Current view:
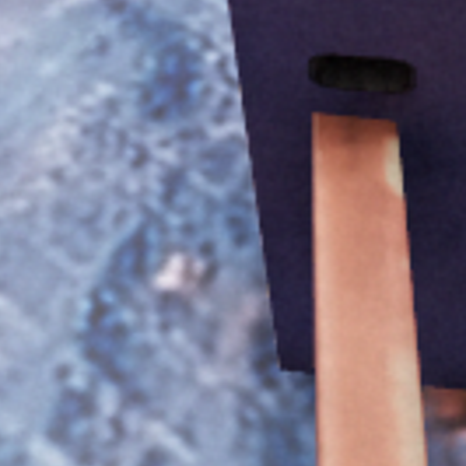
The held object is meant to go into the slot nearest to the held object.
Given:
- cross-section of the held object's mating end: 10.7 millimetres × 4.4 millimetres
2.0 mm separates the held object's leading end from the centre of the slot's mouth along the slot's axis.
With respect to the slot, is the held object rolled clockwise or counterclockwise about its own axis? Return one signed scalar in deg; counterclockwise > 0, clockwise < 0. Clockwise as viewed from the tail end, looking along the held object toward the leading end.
-12
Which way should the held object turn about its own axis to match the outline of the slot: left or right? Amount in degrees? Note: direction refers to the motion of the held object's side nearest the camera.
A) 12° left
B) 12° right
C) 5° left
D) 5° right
A
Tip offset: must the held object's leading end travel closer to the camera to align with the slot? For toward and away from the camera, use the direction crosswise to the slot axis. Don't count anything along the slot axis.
yes
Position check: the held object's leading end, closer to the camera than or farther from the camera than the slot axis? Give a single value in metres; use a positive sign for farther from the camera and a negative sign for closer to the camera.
0.0060
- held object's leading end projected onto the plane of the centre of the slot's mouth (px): (356, 107)
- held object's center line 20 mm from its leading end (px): (358, 242)
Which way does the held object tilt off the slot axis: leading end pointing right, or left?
left
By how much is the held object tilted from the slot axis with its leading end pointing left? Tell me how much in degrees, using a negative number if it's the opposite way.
9
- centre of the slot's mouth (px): (361, 73)
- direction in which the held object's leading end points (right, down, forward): [-0.01, -0.76, 0.65]
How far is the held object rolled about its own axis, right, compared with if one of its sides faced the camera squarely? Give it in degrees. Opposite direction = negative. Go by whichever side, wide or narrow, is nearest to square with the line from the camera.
12
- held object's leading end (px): (354, 119)
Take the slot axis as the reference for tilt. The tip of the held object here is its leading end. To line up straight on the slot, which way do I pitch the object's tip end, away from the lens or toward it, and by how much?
Toward the lens, 5°
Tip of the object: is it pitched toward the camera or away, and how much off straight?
Away, 5°
